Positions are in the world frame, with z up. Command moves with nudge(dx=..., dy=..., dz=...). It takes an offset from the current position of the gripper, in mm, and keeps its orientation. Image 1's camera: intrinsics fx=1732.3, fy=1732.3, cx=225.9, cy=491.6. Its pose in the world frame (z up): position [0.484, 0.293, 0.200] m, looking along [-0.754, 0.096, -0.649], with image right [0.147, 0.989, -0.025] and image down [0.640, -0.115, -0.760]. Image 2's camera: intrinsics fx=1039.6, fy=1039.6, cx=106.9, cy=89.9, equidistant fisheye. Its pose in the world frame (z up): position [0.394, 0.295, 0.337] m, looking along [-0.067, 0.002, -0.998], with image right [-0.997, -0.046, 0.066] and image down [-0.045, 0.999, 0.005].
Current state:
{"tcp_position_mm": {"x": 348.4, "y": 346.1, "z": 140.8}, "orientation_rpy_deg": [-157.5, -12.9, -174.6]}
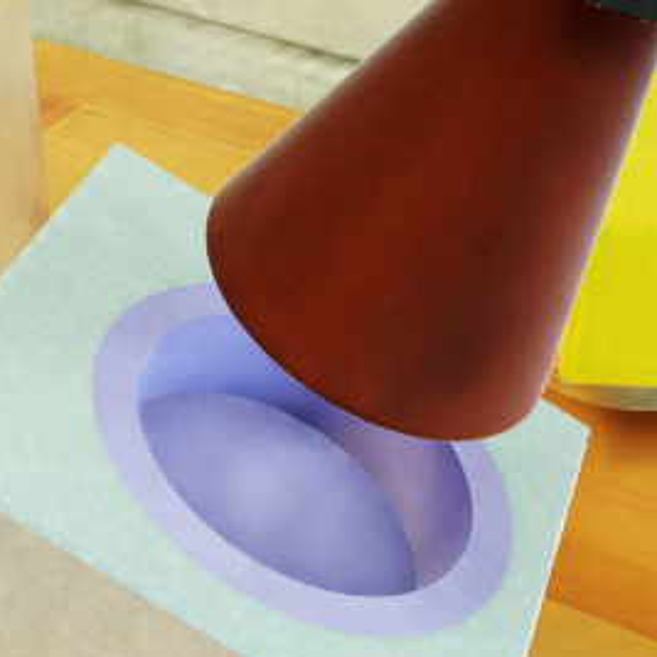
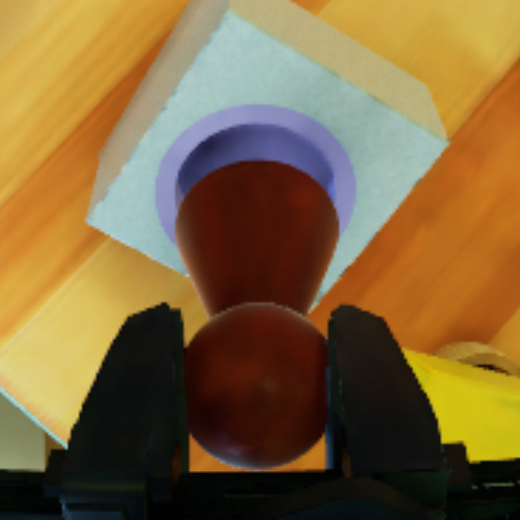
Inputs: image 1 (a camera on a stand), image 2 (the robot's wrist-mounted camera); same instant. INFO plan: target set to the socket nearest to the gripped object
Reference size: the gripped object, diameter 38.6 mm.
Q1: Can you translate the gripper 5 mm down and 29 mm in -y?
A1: nudge(dx=0.0, dy=-29.0, dz=-5.0)

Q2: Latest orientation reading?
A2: [-157.5, -12.9, -174.6]

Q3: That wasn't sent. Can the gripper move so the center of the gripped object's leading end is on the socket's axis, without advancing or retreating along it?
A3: nudge(dx=-0.6, dy=3.2, dz=-1.4)
